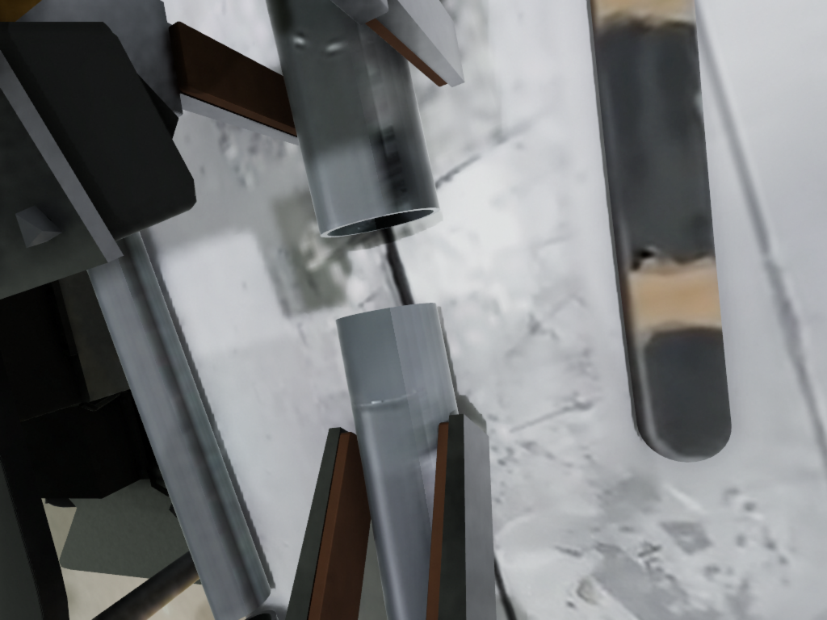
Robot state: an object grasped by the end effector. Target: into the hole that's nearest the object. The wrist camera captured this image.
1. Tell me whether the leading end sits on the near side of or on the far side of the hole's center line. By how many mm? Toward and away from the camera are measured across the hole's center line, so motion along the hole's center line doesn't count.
Can't tell exactly from this view: probably between 12.0 mm to the near side and 1.0 mm to the near side. I'd look again from closer, or from another side.

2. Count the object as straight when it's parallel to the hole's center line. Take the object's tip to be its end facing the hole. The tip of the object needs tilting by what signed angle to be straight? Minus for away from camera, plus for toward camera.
+8°

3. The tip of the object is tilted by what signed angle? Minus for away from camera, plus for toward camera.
-8°

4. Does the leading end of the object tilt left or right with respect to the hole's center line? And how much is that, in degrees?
right, 4°

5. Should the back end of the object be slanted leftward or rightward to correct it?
It should be slanted rightward.
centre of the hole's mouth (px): (380, 221)
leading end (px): (386, 312)
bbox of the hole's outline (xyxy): [326, 207, 433, 234]
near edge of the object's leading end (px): (384, 308)
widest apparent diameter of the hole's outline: 109 px
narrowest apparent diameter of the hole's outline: 12 px
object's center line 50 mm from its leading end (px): (418, 502)
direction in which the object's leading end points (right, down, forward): [-0.17, -0.98, 0.07]
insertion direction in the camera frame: [-0.23, -0.97, -0.08]
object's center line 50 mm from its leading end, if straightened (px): (428, 489)
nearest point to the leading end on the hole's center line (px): (400, 307)
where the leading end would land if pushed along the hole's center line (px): (365, 223)
